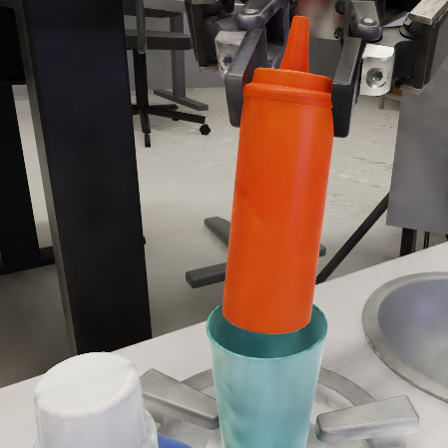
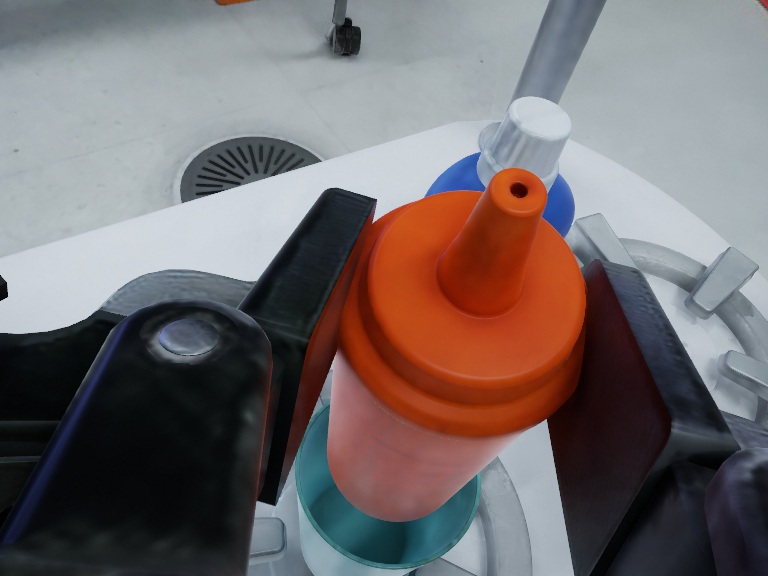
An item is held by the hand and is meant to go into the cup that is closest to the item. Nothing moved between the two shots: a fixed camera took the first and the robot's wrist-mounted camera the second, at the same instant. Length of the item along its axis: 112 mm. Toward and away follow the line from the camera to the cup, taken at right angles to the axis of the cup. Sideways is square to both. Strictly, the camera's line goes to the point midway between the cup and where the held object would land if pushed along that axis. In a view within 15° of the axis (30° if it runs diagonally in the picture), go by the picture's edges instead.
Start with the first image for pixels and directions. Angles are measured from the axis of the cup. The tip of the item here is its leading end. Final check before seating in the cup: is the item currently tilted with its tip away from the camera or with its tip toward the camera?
It is tilted with its tip 9° toward the camera.
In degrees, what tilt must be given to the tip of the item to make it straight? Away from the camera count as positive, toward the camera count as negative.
+9°
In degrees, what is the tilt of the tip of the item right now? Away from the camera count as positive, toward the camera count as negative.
-9°
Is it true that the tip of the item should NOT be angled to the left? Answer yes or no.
yes
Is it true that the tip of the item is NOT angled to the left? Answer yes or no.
no
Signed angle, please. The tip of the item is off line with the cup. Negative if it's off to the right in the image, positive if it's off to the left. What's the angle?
4°
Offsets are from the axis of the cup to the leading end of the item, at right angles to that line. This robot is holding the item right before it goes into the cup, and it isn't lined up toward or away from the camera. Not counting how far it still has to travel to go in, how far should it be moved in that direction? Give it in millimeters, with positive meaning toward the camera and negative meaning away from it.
-2.9 mm
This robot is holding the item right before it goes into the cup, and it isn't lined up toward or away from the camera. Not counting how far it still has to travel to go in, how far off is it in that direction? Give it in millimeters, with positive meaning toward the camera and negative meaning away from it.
+2.9 mm
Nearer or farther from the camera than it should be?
nearer
